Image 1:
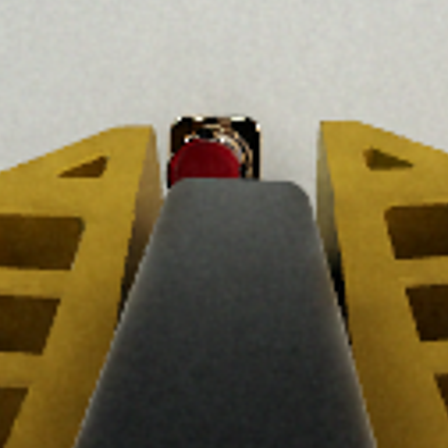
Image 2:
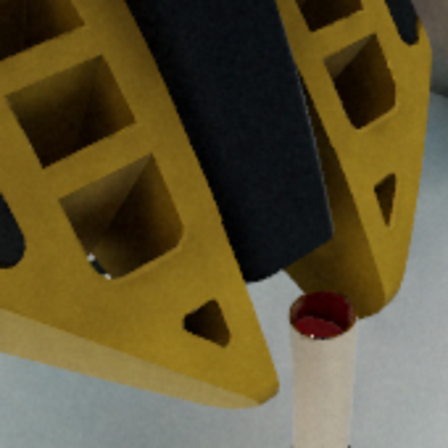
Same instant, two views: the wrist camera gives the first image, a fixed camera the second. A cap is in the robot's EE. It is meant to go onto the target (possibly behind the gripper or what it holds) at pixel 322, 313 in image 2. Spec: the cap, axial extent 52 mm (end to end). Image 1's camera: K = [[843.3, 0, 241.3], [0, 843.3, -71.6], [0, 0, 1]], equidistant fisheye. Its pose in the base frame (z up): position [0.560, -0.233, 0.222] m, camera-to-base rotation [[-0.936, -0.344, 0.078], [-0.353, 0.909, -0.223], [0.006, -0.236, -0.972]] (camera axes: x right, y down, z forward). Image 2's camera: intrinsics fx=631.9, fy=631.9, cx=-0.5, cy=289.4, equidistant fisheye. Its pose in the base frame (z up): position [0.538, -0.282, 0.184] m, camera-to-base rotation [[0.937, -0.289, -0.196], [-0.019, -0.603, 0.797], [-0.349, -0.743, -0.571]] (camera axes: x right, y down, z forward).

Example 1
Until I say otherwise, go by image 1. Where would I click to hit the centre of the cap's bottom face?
[236, 248]
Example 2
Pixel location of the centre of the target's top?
[205, 175]
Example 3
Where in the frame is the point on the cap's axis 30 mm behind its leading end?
[230, 388]
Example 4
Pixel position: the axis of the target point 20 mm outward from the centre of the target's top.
[197, 186]
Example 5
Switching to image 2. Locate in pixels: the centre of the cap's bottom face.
[261, 241]
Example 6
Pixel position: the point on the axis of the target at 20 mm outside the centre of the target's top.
[315, 178]
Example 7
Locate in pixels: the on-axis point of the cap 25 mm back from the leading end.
[203, 45]
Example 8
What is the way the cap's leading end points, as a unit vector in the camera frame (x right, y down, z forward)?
[0.40, 0.82, 0.40]
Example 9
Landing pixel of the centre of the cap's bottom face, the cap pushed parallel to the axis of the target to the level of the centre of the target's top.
[268, 300]
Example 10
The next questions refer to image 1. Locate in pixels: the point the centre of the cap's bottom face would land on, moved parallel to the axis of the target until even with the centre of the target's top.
[236, 236]
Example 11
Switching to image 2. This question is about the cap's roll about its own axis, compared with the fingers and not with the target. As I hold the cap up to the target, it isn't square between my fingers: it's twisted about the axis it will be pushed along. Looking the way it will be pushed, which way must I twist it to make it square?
Counterclockwise
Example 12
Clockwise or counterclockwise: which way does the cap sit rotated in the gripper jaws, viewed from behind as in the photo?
Clockwise
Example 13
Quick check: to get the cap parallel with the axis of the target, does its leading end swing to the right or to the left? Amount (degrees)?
left, 6°
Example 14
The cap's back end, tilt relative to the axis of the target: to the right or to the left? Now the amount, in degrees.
left, 6°
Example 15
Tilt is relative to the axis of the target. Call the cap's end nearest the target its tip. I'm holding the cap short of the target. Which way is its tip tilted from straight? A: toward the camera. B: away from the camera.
A
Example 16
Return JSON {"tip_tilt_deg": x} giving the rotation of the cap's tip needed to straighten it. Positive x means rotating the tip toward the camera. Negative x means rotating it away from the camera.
{"tip_tilt_deg": -9}
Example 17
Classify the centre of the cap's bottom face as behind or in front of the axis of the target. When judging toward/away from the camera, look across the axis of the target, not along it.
behind
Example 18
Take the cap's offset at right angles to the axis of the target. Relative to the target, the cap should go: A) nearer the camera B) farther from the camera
A
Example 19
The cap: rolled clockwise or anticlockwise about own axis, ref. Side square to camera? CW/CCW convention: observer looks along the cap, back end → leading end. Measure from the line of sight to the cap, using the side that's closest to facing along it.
anticlockwise
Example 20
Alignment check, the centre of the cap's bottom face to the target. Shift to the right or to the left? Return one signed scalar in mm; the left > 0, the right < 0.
-7.1
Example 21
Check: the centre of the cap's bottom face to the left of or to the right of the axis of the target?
left
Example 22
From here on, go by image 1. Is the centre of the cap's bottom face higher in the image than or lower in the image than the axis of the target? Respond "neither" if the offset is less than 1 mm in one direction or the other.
lower
